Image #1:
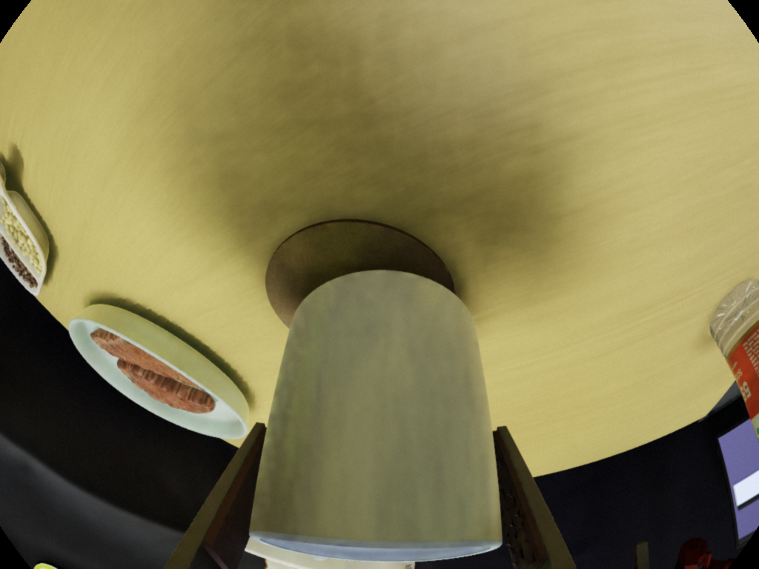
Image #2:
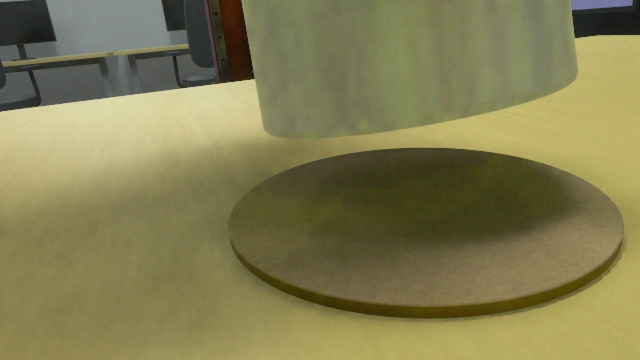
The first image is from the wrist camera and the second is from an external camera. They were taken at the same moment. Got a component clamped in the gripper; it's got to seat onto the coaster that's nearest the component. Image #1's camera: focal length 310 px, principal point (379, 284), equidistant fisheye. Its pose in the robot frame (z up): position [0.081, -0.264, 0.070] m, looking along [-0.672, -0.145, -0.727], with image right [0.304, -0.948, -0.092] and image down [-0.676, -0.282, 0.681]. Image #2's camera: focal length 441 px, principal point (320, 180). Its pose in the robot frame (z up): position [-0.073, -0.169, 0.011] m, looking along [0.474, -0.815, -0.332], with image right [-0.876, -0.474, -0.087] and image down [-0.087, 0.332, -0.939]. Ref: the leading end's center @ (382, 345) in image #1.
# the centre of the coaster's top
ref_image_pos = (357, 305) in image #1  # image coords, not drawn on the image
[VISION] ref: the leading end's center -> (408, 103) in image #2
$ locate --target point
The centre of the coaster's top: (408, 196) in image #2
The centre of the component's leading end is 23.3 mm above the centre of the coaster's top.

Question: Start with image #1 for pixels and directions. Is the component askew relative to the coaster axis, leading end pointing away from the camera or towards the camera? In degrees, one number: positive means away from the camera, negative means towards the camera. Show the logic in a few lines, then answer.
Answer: Leading end at (382, 345)
50 mm back along its center line: (379, 445)
If it were straight, that would be at (371, 449)
The difference has a component of 4.9 px towards the camera
At about 0.77 px/mm, that's 4.9 / 0.77 = 6.4 mm
Its back end leans asin(6.4 / 50) = 7° that way, so its leading end points away from the camera
So: +7
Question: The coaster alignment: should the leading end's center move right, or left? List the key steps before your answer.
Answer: Leading end at (382, 345), coaster at (357, 305)
Gap along the axis ≈ 23.3 mm
Pushed straight on, it lands at (386, 308)
Its miss has a component of 29.3 px right
Scale that way ≈ 1.95 px/mm
Offset = 29.3 / 1.95 = 15.0 mm
So: Left
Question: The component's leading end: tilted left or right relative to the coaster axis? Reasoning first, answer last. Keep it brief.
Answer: Leading end at (382, 345)
50 mm back along its center line: (379, 445)
If it were straight, that would be at (371, 449)
The difference has a component of 6.0 px right
At about 2.71 px/mm, that's 6.0 / 2.71 = 2.2 mm
Its back end leans asin(2.2 / 50) = 3° that way, so its leading end points left
So: Left
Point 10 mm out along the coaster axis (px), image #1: (354, 320)
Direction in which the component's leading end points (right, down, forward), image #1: [0.03, -0.59, 0.81]
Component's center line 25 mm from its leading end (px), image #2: (396, 14)
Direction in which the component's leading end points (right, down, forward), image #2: [0.19, 0.95, 0.25]
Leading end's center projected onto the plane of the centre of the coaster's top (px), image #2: (410, 178)
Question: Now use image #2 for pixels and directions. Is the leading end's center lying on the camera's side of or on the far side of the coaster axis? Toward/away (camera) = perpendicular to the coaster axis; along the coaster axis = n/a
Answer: Far side
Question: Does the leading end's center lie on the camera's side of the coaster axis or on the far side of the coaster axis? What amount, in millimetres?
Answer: Far side, 15.1 mm
